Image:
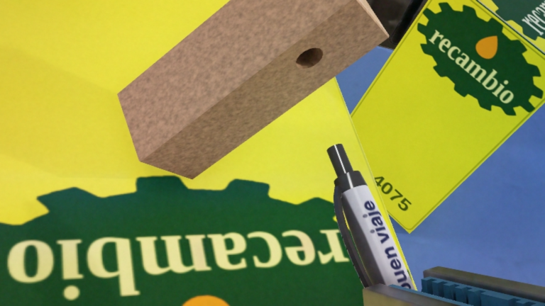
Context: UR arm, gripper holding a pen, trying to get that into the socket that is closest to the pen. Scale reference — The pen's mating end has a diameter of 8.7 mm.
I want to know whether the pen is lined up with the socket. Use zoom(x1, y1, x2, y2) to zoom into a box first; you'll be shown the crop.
zoom(190, 10, 470, 290)
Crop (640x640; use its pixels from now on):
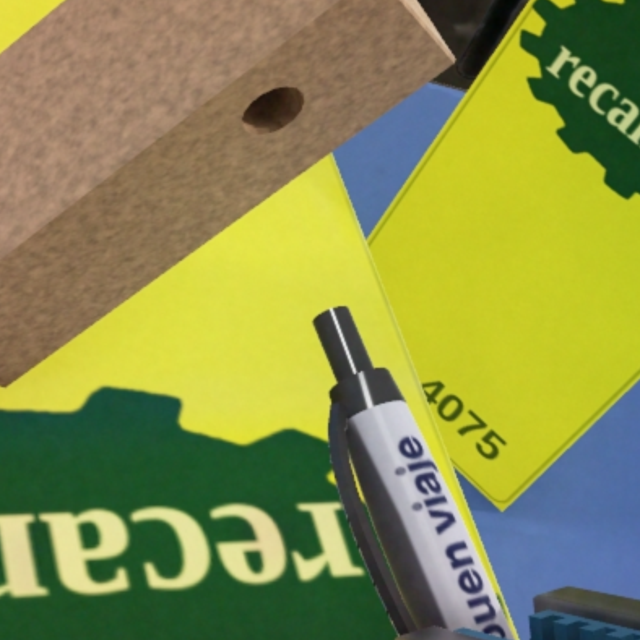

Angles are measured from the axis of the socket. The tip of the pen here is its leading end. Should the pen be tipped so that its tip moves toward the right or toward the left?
Its tip should move toward the left.

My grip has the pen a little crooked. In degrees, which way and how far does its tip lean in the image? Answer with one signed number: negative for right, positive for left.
-5°

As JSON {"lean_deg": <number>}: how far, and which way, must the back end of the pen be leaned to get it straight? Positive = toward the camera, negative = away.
{"lean_deg": 7}

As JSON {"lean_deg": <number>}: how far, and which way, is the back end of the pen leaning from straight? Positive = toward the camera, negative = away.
{"lean_deg": -7}

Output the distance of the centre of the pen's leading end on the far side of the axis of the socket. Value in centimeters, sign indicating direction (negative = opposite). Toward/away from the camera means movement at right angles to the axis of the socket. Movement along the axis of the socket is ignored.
+0.6

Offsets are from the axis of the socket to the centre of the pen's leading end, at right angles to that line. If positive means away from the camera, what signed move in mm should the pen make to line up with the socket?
-6 mm

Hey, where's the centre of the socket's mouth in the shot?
[273, 111]

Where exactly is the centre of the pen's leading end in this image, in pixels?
[330, 315]

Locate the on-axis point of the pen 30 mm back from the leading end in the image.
[418, 524]

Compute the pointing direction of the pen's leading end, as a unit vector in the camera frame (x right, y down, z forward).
[-0.33, -0.87, 0.36]

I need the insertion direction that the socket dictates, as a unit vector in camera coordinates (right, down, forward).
[-0.37, -0.80, 0.47]

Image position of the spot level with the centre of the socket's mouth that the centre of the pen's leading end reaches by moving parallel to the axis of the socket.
[245, 154]

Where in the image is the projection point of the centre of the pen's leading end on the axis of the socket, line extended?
[362, 274]
